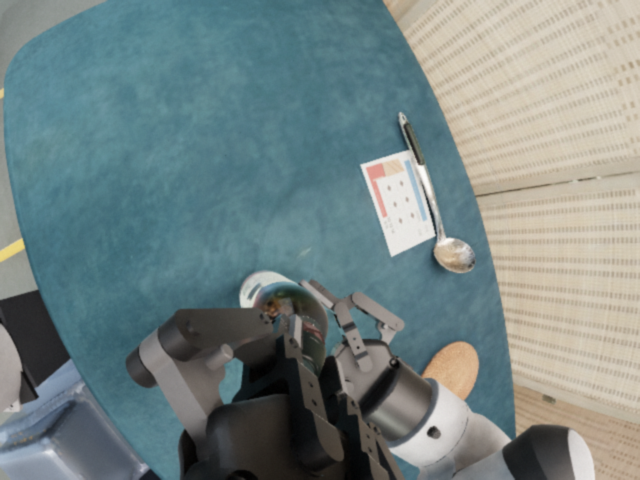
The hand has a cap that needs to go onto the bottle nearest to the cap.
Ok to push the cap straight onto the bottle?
Not yet. Tilt the cap's back end 31° to the right and 20° toward the top of the picture, pivoting on its leading end. Move the cap 8.2 mm to the right and 4.4 mm toward the bottom of the picture. Then slide it straight on.
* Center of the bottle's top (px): (307, 345)
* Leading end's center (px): (302, 348)
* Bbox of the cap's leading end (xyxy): [279, 329, 326, 366]
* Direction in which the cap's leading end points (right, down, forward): [0.23, -0.34, 0.91]
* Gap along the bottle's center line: 16.8 mm
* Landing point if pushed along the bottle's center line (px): (295, 340)
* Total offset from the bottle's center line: 9.3 mm
